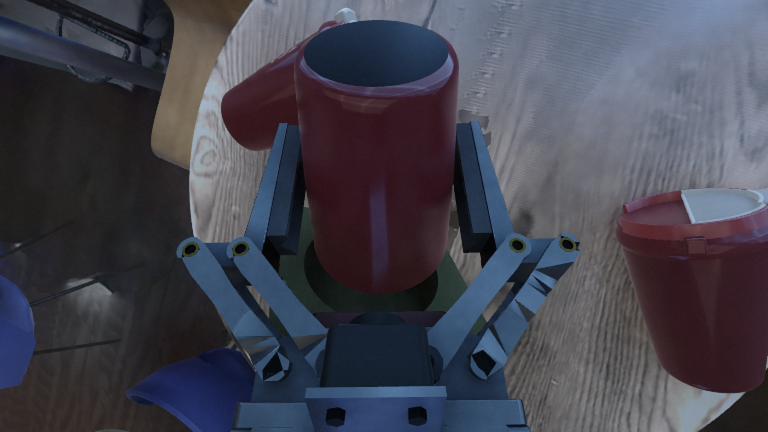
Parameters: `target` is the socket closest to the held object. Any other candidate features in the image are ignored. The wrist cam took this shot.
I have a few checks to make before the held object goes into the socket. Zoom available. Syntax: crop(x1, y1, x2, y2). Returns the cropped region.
crop(170, 0, 600, 430)
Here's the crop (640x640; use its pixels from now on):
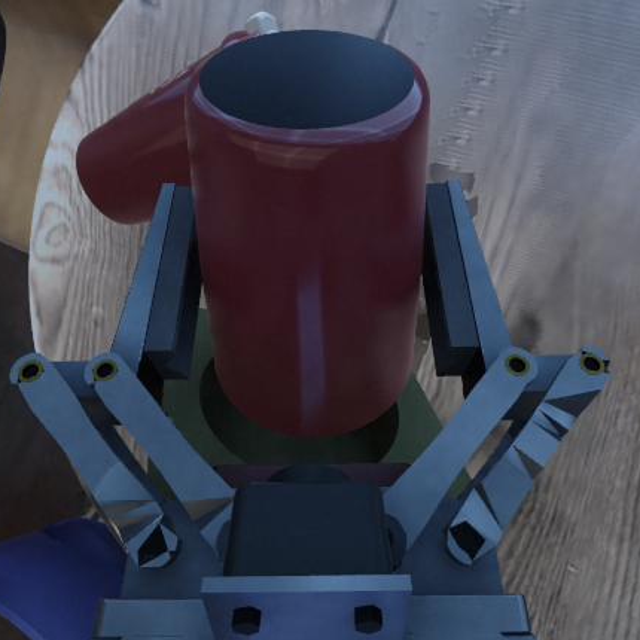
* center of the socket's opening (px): (302, 394)
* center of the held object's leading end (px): (313, 346)
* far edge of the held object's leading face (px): (329, 276)
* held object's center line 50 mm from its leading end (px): (311, 260)
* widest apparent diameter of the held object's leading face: 198 px
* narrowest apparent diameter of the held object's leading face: 161 px
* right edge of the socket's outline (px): (399, 422)
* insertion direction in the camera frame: [-0.22, 0.78, 0.59]
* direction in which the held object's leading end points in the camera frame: [0.01, 0.63, 0.78]
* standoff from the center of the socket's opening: 21.4 mm
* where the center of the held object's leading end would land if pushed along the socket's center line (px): (303, 381)
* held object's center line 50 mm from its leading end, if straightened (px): (342, 243)
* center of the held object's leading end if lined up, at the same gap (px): (312, 358)

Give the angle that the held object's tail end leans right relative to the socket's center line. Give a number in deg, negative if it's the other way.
-10

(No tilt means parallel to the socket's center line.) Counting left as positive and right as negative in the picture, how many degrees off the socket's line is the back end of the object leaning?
10°

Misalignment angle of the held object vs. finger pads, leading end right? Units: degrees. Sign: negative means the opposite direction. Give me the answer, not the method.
0

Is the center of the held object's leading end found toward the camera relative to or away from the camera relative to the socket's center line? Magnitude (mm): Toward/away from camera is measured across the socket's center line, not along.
away, 7.9 mm

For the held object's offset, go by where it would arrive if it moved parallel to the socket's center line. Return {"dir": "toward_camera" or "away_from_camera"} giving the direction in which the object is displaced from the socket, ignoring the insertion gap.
{"dir": "away_from_camera"}

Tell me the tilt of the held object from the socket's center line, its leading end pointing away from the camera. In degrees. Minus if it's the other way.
+16

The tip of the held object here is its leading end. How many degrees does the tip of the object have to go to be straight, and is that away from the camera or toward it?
16°, toward the camera
